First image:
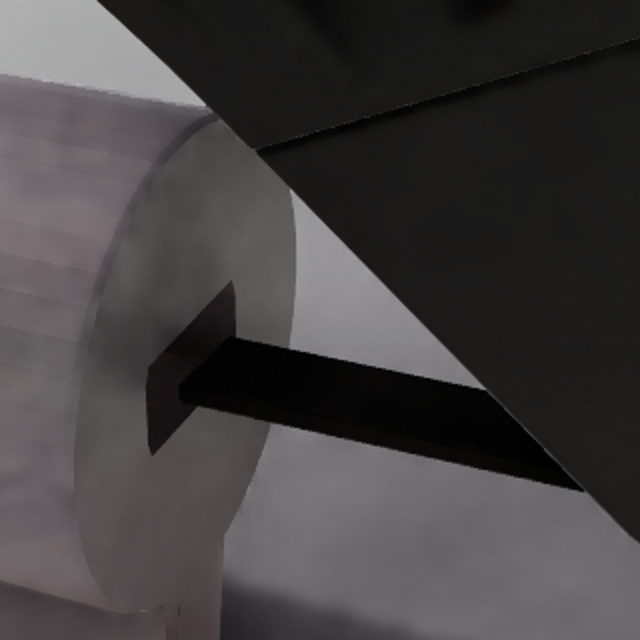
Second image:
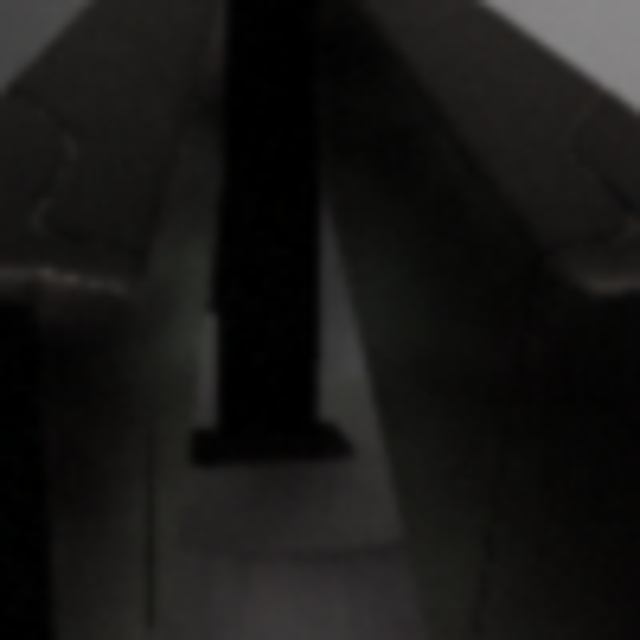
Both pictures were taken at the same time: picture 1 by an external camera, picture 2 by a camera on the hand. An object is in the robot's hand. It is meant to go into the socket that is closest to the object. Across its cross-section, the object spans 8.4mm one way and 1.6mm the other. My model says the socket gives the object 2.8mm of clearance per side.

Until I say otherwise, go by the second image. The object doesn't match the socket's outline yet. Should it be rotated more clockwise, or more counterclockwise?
It should be rotated more counterclockwise.
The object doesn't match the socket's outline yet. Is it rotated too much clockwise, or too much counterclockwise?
It's rotated too much clockwise.
